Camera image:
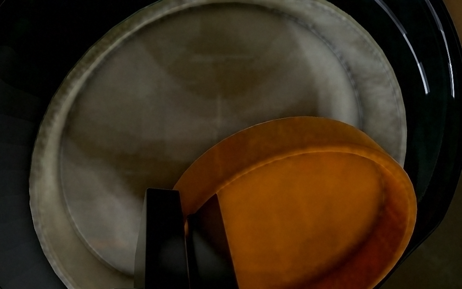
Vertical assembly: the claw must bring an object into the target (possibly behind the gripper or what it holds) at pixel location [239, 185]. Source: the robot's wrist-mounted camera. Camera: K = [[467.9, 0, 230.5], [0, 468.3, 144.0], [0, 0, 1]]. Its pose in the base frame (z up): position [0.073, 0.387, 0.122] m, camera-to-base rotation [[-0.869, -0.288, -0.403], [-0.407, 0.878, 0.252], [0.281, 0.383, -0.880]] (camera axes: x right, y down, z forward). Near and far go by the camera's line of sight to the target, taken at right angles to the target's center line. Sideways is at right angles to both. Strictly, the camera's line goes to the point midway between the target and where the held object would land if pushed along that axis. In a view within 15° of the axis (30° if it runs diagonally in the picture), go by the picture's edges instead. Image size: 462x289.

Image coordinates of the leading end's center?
[278, 217]
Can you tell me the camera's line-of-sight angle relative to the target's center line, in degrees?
33 deg
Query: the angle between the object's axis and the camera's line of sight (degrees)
47 deg
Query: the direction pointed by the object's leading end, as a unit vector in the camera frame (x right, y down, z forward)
[-0.23, -0.56, 0.80]
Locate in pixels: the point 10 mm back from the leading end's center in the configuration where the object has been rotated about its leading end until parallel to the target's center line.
[294, 240]
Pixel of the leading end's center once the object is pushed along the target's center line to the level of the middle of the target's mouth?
[269, 205]
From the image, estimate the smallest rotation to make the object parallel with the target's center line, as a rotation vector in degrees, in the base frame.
[11, 2, 0]
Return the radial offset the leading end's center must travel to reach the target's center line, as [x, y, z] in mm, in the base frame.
[10.2, -2.7, 0.0]
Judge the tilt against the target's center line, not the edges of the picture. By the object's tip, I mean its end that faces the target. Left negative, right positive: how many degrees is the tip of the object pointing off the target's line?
8°
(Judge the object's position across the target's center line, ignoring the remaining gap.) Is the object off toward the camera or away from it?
away
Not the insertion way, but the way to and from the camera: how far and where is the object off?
10.0 mm too far from the camera
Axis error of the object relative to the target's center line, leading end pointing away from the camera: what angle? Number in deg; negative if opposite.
-8
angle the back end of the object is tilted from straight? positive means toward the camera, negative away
-8°
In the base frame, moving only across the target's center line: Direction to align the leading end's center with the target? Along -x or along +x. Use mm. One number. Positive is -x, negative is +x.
-10.2
